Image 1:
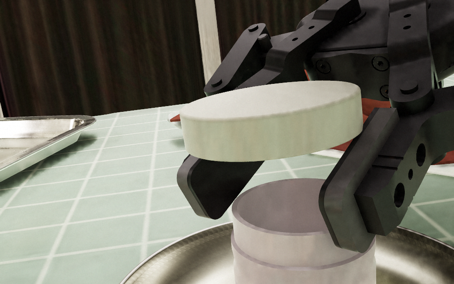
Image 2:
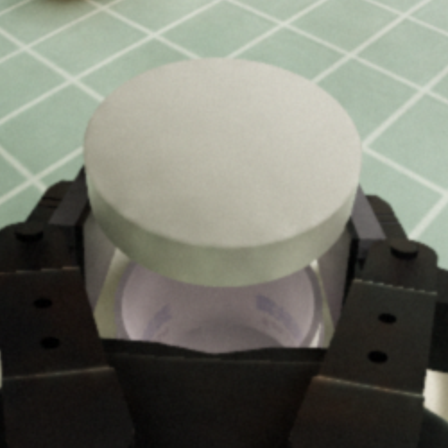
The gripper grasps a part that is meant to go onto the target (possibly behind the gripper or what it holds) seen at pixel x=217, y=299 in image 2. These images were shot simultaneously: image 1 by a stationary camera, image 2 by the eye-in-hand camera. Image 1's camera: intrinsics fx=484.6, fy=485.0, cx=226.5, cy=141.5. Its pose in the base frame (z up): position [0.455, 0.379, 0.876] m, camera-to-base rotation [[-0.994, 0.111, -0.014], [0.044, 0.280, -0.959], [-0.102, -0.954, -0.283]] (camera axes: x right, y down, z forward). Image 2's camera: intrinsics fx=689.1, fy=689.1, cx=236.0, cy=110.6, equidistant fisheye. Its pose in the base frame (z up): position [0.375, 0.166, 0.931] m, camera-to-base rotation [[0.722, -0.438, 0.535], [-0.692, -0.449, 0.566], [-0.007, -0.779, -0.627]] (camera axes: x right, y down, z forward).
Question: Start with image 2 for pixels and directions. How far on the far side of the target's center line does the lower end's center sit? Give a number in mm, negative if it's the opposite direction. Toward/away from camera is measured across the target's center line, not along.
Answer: +10.3
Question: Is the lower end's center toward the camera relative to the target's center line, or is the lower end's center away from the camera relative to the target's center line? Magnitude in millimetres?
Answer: 10.3 mm away
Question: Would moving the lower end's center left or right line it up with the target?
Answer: left
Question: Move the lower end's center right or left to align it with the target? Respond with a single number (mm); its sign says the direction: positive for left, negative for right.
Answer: +1.7
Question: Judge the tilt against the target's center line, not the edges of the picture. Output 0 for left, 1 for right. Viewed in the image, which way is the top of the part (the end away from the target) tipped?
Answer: 1
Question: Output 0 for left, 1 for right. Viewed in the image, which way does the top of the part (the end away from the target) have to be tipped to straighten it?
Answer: 0
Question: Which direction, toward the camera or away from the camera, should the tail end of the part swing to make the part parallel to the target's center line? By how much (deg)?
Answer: 0 degrees
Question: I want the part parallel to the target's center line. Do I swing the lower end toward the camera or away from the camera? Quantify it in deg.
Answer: 0 degrees
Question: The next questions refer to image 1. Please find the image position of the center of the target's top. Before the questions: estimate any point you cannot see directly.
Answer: (300, 202)
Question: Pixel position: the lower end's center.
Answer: (272, 134)
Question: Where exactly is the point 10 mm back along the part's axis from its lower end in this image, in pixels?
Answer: (268, 101)
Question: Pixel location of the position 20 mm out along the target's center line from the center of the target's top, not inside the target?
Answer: (296, 144)
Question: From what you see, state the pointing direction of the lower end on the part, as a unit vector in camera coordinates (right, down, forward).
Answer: [0.14, 0.96, 0.24]
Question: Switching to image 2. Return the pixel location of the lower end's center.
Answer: (221, 180)
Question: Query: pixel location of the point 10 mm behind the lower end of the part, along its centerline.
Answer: (223, 142)
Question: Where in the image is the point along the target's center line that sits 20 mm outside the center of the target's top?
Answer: (214, 239)
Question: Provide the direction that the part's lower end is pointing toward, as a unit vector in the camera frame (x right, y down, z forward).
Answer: [-0.05, 0.77, 0.63]
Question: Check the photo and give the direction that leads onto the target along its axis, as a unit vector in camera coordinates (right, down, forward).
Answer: [0.01, 0.78, 0.63]
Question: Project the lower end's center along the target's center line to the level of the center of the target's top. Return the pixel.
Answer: (224, 261)
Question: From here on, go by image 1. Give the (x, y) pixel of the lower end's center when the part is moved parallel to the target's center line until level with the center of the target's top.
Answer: (278, 213)
